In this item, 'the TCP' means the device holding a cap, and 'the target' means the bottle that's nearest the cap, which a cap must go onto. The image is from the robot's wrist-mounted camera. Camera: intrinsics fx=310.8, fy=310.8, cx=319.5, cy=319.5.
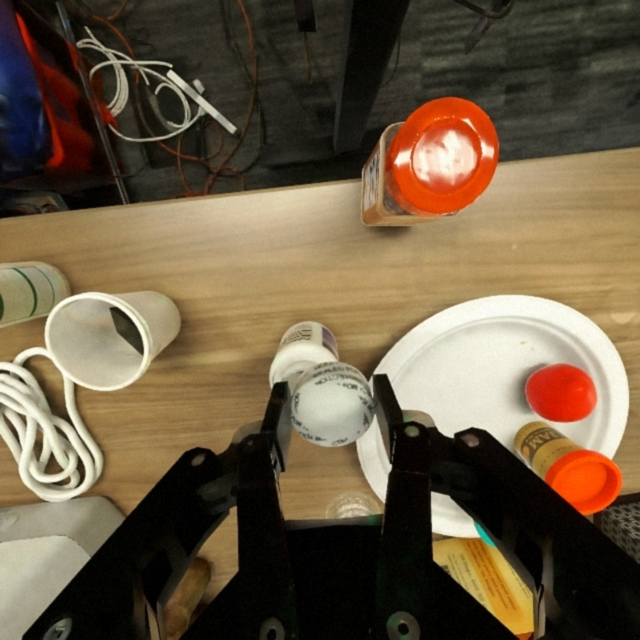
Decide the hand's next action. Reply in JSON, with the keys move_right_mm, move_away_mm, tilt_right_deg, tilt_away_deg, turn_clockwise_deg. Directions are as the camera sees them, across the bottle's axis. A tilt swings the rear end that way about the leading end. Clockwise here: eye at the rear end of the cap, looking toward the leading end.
{"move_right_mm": -15.1, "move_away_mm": 9.3, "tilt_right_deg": 0, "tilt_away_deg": -5, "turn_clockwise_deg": 0}
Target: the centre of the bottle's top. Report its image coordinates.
(303, 394)
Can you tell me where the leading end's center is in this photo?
(331, 394)
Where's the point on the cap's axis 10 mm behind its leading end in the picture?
(332, 405)
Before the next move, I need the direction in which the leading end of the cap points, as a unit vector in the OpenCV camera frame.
[0.00, -0.33, 0.94]
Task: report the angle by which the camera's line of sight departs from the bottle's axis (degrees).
27
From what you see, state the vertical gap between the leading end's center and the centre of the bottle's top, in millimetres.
17.5
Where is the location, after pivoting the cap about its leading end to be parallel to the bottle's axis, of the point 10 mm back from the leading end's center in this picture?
(332, 403)
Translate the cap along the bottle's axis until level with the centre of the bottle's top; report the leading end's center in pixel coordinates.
(330, 379)
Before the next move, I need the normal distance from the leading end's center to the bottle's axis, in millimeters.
17.8
